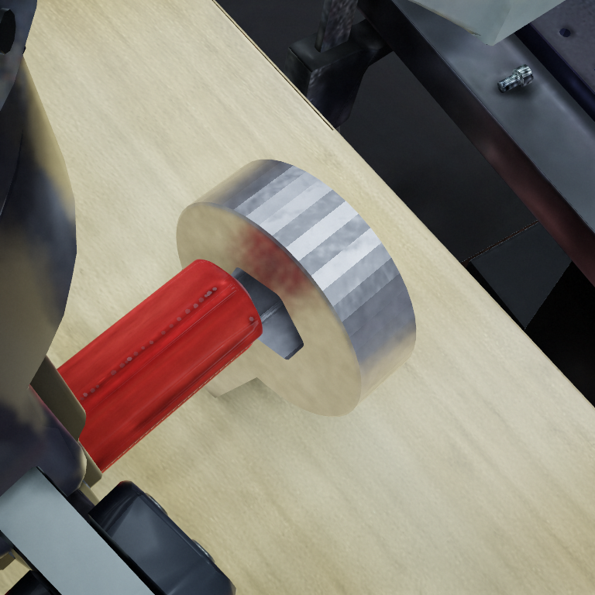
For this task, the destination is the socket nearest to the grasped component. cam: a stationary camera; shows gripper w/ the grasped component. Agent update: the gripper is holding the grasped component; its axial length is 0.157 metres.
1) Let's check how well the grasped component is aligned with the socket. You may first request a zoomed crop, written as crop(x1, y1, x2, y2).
crop(10, 180, 360, 530)
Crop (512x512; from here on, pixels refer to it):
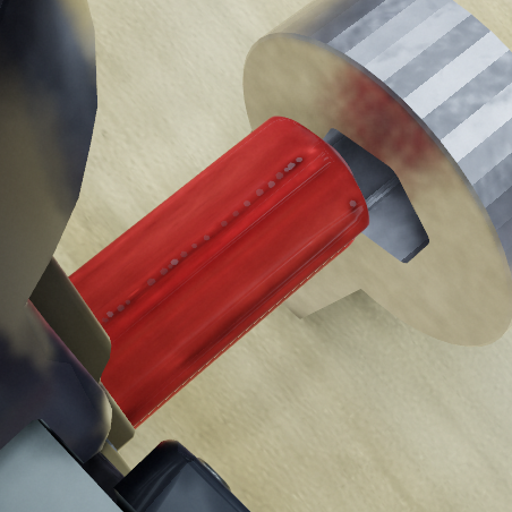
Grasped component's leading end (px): (334, 162)
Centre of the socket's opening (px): (369, 197)
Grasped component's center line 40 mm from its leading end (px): (163, 302)
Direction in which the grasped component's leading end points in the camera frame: [0.70, -0.59, 0.41]
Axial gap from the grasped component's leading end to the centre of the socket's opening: 2.9 mm
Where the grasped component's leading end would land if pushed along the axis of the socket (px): (346, 153)
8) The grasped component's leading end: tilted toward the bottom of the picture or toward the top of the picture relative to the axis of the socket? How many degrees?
Up, 1.3 deg
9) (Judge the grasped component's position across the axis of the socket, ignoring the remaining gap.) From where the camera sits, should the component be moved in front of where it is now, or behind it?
behind
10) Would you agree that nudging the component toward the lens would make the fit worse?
Yes
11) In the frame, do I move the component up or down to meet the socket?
down
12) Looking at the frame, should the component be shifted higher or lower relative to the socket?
Lower
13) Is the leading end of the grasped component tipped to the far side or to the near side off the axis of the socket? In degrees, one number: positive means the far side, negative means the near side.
-2.0
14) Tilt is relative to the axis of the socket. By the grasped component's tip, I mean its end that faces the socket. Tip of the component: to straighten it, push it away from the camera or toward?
Away
